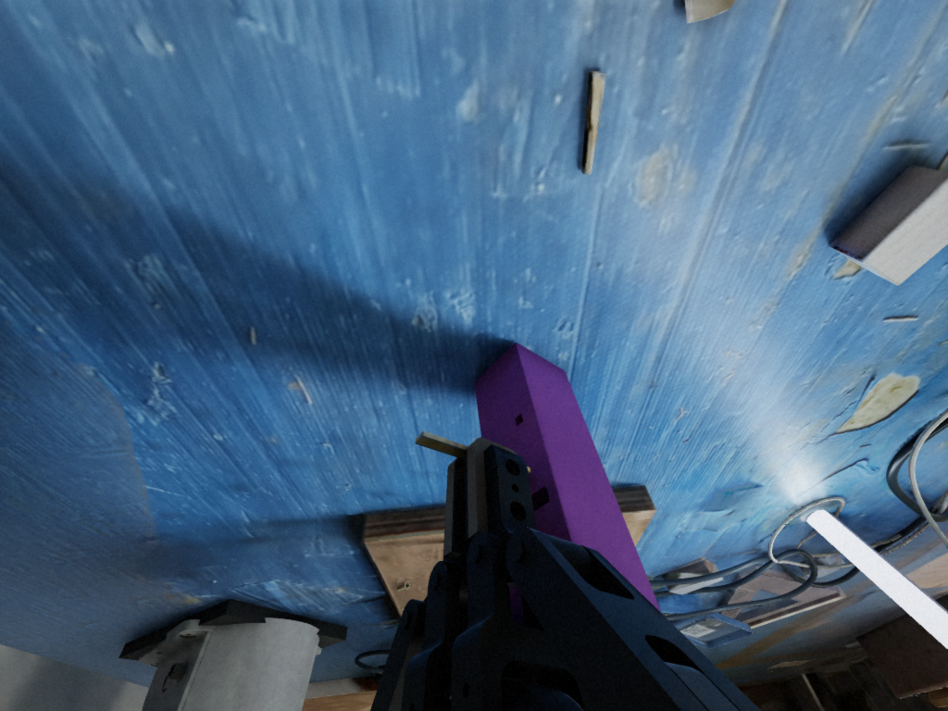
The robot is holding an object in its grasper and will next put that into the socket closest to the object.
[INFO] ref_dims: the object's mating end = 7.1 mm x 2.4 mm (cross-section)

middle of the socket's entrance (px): x=537, y=499
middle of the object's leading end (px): x=527, y=473
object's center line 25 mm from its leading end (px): x=478, y=457
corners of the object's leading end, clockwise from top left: x=521, y=473, x=532, y=467, x=532, y=473, x=522, y=479
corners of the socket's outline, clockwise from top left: x=526, y=498, x=545, y=485, x=550, y=501, x=529, y=514
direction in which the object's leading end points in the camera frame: [0.83, 0.38, 0.41]
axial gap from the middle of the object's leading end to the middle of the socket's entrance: 1.7 mm
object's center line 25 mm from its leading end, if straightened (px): x=481, y=456
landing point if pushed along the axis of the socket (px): x=530, y=474
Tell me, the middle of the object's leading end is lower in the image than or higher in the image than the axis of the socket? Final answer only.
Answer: higher
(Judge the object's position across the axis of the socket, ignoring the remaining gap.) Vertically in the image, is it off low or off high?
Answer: High
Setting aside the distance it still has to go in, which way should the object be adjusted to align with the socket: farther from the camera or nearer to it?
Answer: Nearer
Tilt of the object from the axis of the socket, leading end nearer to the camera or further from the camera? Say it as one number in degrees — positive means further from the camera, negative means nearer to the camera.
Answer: -4
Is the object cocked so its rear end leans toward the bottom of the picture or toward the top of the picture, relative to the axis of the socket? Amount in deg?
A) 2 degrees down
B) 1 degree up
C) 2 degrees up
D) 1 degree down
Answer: A
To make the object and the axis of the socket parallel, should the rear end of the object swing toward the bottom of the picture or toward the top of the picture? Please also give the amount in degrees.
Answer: 2 degrees up
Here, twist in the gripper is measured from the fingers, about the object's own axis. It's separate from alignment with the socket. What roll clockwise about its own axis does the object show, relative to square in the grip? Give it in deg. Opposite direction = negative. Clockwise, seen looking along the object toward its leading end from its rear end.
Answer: 8
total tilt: 4 degrees
